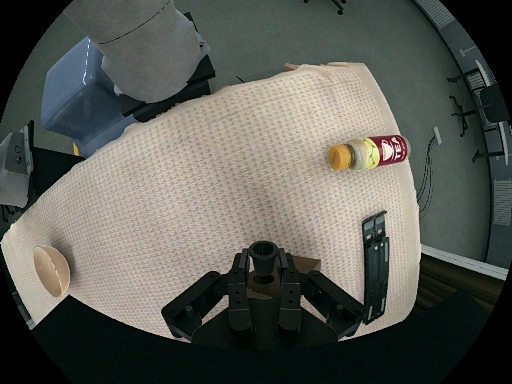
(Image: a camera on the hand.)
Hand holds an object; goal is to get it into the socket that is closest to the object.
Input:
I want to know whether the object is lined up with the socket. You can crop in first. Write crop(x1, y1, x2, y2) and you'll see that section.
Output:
crop(230, 230, 330, 330)
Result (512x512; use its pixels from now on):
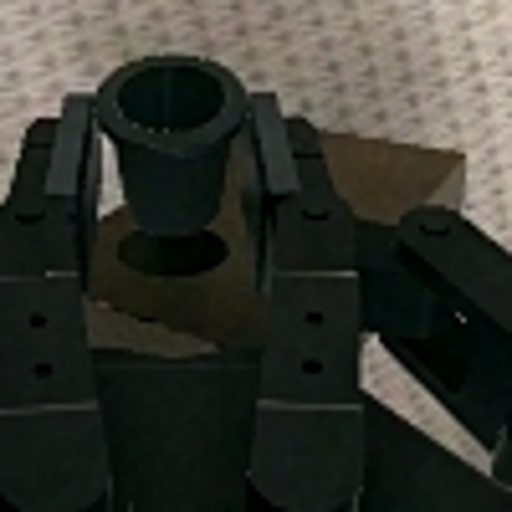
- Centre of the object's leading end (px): (173, 205)
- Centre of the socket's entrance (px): (172, 249)
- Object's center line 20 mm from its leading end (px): (171, 136)
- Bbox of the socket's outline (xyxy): [115, 225, 228, 277]
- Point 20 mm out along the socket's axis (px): (172, 170)
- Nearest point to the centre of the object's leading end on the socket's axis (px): (172, 193)
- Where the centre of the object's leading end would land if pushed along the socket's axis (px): (173, 262)

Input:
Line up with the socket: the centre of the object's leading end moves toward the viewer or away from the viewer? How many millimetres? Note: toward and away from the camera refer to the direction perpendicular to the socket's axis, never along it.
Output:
Can't tell exactly from this view: somewhere between 3.0 mm toward and 8.0 mm away. A closer look or another angle would help.

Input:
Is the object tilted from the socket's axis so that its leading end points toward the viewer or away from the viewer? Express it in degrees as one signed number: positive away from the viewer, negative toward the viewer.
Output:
+20
